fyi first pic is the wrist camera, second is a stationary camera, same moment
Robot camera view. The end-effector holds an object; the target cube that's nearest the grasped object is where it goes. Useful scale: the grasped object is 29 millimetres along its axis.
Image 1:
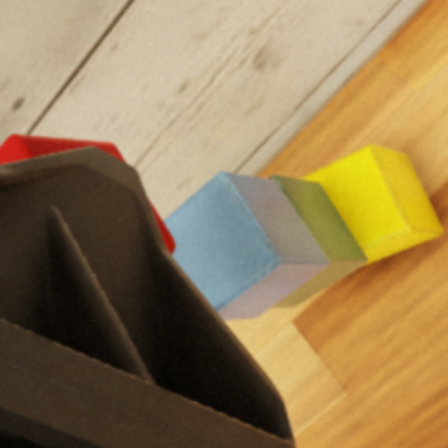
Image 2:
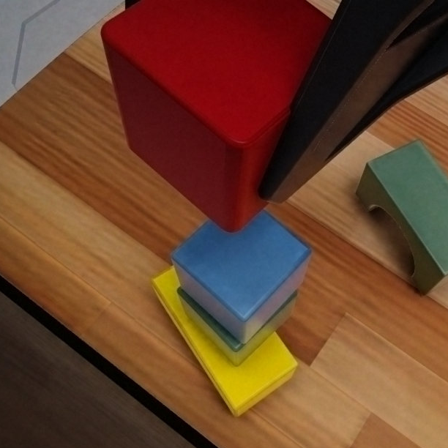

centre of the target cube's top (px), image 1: (209, 246)
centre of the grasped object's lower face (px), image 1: (102, 231)
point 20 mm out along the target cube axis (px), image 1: (164, 243)
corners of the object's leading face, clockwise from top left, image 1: (112, 136), (181, 248), (93, 326), (36, 217)
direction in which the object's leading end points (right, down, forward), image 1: [0.70, 0.07, 0.71]
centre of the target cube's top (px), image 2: (242, 251)
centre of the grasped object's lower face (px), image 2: (228, 145)
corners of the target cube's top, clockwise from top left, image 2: (168, 254), (239, 188), (314, 249), (244, 323)
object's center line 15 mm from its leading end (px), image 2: (231, 97)
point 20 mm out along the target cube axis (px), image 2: (241, 221)
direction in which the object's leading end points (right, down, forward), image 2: [-0.16, 0.41, 0.90]
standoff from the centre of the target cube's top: 0.0481 m
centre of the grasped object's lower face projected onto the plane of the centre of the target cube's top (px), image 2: (233, 240)
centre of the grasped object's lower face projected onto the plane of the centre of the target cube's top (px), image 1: (222, 239)
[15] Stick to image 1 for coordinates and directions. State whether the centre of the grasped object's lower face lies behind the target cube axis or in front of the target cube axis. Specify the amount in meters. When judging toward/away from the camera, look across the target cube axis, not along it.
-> 0.0039 m in front
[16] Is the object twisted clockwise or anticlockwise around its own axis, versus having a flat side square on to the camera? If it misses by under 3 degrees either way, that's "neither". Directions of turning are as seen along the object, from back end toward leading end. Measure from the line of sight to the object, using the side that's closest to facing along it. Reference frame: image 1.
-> anticlockwise
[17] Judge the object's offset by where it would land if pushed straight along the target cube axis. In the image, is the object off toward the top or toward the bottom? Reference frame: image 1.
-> Top
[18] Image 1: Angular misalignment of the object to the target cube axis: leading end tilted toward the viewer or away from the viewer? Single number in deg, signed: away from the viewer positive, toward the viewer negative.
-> 0
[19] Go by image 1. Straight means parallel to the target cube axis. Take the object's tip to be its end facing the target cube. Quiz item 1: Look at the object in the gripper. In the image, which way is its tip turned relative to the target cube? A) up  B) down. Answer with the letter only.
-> A
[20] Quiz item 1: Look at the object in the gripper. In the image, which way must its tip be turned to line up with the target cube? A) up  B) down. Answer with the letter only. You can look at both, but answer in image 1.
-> B
